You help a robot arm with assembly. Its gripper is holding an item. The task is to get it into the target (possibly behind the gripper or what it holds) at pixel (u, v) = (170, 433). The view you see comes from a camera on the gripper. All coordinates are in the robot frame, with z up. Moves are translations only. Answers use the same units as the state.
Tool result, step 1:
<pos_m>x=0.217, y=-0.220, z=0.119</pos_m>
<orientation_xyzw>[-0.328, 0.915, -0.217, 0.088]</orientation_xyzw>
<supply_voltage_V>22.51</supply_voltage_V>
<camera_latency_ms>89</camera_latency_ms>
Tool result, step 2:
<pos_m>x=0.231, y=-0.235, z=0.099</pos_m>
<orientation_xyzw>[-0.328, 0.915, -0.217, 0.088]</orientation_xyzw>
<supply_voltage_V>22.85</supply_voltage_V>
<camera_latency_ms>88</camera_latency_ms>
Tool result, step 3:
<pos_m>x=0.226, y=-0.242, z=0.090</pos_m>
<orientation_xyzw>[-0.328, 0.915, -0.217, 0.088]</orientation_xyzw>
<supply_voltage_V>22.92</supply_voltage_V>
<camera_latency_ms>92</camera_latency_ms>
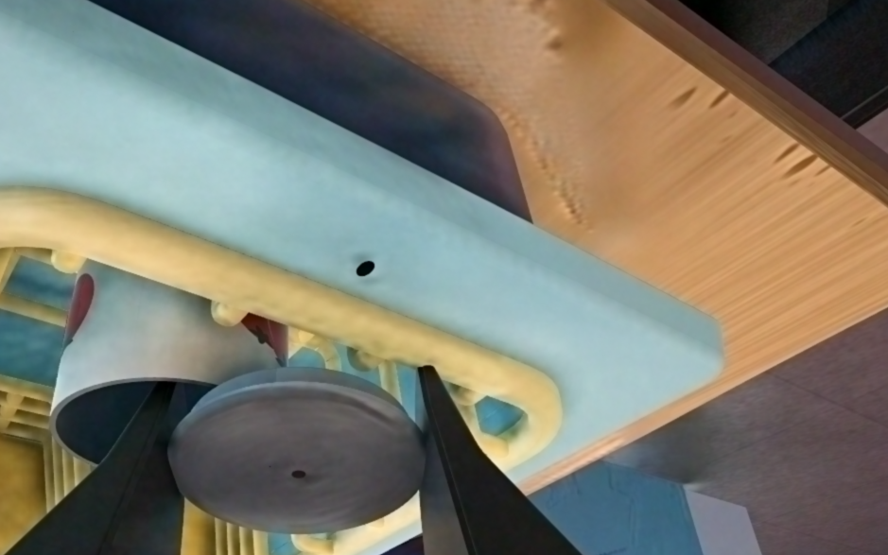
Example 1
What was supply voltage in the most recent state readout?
22.92 V
